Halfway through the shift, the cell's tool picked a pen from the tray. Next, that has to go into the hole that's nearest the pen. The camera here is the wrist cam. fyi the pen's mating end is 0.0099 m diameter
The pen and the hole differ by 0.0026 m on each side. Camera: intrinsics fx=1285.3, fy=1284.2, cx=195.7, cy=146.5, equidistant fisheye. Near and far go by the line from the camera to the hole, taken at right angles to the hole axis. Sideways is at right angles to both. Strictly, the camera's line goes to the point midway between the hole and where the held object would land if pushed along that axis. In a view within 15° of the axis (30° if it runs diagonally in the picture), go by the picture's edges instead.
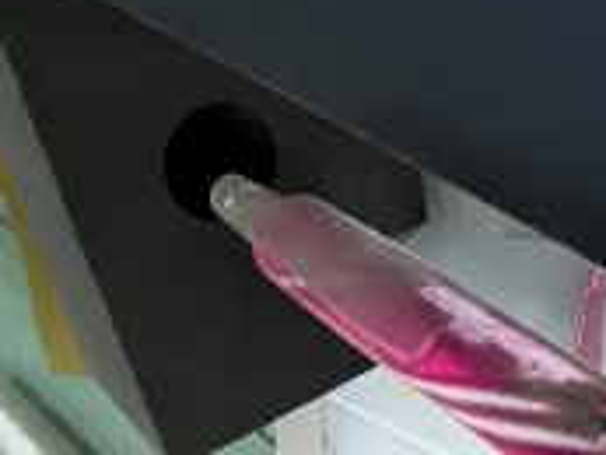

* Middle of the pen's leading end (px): (230, 194)
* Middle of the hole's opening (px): (221, 162)
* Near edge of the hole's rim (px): (170, 135)
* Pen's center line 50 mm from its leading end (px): (493, 374)
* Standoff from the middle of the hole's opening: 12.7 mm
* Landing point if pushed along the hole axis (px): (191, 173)
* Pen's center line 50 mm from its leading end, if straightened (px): (463, 322)

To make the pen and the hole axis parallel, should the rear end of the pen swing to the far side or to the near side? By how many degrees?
Near side, 7 deg

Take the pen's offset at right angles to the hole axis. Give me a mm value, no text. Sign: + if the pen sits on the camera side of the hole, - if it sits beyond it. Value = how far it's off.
2.9

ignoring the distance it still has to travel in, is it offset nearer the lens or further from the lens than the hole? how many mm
nearer the lens, 2.9 mm

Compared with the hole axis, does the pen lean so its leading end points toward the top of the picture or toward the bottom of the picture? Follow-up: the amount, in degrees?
Up, 3 deg

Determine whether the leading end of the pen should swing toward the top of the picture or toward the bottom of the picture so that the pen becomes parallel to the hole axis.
Down
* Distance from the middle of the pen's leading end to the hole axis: 4.1 mm
